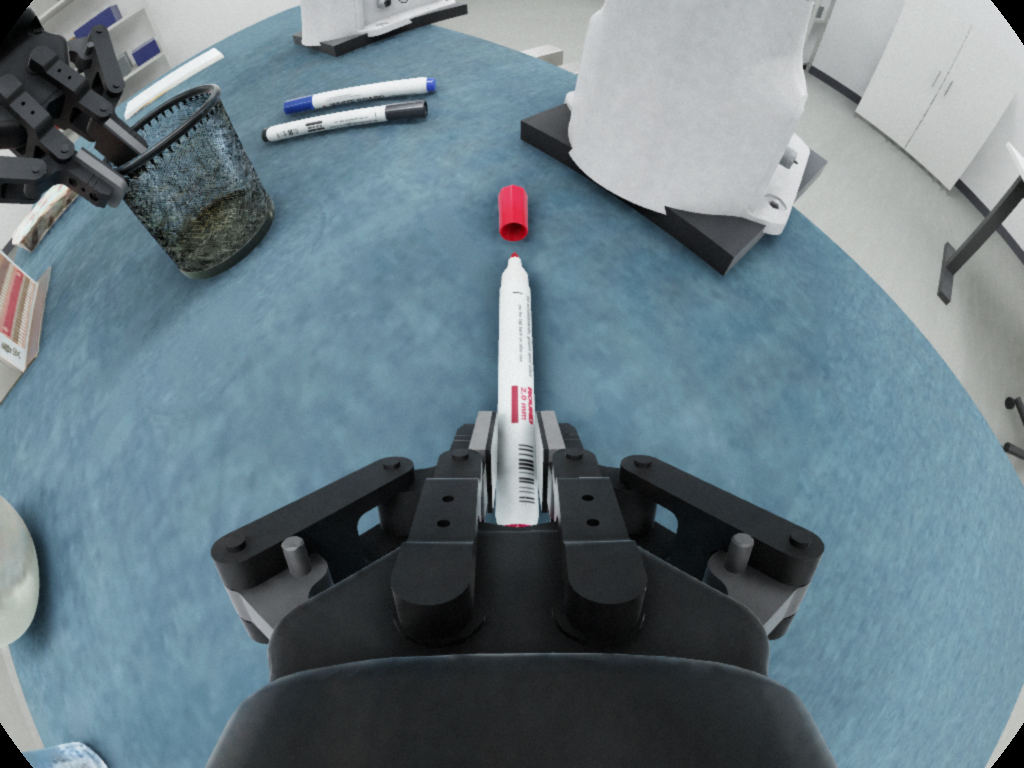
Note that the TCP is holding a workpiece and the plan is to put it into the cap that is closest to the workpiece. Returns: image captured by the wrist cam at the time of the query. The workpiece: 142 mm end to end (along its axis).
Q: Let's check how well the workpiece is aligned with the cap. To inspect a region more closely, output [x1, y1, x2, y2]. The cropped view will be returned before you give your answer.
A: [460, 210, 560, 310]
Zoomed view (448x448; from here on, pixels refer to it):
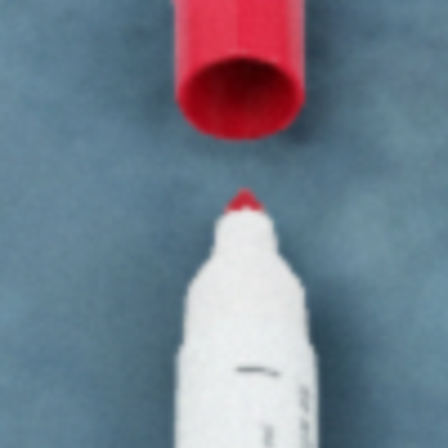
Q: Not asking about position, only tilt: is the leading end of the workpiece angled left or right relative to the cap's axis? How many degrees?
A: 1° right
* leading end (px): (244, 194)
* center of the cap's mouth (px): (240, 98)
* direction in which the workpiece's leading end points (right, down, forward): [0.00, -0.87, 0.49]
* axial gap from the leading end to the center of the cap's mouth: 16.1 mm
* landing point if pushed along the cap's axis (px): (241, 98)
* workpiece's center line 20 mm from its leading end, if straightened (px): (248, 327)
